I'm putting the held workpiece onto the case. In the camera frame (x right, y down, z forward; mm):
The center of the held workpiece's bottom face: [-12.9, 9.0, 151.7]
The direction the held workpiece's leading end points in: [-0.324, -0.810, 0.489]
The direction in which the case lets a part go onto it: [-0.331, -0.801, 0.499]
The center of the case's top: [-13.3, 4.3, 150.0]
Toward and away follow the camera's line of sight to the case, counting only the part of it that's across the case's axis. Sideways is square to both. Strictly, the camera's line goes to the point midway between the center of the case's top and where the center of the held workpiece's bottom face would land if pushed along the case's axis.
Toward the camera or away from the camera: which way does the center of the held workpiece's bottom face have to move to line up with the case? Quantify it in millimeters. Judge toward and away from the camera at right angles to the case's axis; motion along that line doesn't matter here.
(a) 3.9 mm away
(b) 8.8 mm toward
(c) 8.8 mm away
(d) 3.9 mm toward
d

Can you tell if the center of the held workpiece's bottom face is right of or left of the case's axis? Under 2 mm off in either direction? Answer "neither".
neither

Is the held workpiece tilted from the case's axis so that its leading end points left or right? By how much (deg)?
right, 1°

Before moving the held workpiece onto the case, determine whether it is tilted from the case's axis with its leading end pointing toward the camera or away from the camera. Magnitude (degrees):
toward, 1°
